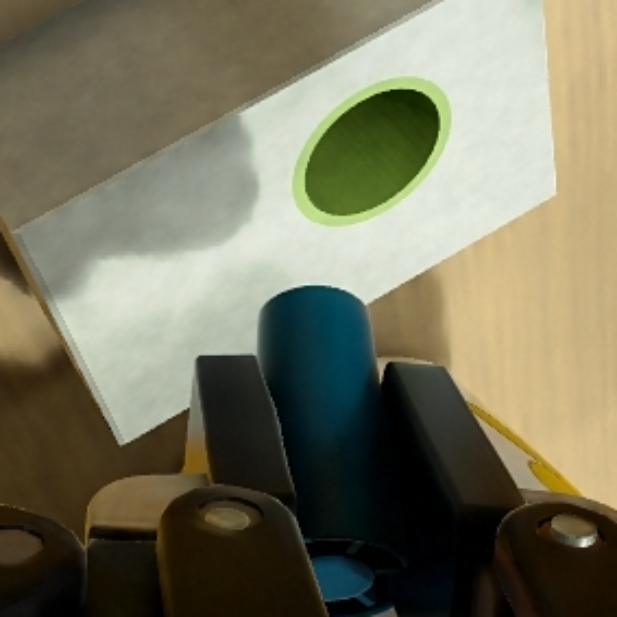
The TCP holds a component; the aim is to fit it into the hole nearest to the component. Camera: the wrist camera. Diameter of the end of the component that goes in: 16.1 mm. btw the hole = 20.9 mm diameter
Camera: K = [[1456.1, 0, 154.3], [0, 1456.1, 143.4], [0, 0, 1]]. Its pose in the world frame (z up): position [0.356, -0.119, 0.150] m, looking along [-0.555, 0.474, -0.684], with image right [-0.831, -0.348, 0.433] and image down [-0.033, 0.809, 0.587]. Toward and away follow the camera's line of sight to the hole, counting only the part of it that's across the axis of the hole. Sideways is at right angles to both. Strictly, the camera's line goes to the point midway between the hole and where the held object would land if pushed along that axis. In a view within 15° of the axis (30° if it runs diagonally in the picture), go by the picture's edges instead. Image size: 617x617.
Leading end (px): [313, 319]
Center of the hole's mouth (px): [373, 153]
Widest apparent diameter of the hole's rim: 158 px
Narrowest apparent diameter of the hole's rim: 96 px
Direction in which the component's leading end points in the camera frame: [0.03, -0.70, 0.72]
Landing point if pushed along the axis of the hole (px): [246, 231]
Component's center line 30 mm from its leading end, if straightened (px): [453, 503]
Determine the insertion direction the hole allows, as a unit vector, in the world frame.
[0.00, 0.00, -1.00]
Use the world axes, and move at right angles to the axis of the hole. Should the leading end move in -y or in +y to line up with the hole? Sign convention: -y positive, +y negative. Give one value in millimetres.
13
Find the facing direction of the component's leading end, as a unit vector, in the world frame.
[-0.40, -0.23, -0.89]
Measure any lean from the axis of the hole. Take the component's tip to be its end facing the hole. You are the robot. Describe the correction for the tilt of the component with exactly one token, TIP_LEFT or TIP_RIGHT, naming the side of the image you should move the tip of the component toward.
TIP_LEFT
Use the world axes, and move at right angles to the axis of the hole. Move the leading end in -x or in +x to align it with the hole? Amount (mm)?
-x, 15 mm
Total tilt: 27.5°
